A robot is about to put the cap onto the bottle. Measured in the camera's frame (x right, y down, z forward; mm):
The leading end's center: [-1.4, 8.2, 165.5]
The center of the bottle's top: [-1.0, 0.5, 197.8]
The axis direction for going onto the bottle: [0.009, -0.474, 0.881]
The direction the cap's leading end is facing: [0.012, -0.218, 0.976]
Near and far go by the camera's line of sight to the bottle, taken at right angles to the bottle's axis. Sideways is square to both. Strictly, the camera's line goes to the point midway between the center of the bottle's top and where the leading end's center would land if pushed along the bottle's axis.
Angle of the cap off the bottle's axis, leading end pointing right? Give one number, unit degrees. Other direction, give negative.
+1

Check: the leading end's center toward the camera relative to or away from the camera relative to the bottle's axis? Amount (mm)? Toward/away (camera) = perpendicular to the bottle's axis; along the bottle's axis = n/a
8.6 mm toward

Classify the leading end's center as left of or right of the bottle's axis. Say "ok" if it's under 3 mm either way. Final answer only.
ok

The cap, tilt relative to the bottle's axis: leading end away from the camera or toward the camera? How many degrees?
16 deg away
